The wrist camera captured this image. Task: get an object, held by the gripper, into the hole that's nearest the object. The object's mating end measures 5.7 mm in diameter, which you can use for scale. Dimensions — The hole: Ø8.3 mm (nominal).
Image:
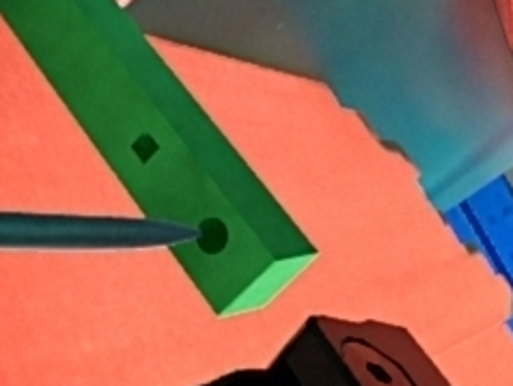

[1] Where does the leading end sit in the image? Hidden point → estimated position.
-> [198, 233]
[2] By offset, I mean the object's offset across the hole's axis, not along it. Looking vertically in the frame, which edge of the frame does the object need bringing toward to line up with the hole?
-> The bottom edge
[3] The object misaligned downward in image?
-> No
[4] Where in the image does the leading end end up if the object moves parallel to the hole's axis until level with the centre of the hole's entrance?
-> [210, 232]
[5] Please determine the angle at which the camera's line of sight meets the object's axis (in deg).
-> 33
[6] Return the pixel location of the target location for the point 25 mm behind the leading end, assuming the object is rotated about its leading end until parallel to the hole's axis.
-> [129, 240]
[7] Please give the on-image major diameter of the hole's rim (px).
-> 37
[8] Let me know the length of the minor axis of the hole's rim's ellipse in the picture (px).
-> 32
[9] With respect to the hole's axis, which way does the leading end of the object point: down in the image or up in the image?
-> Down
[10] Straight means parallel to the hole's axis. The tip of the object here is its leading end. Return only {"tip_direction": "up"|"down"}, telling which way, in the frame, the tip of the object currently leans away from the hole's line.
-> {"tip_direction": "down"}
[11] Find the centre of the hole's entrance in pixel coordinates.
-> [211, 235]
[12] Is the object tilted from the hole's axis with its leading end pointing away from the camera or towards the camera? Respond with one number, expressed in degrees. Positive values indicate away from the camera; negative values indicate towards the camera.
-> 0
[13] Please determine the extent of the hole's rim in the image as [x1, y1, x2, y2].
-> [195, 217, 228, 254]
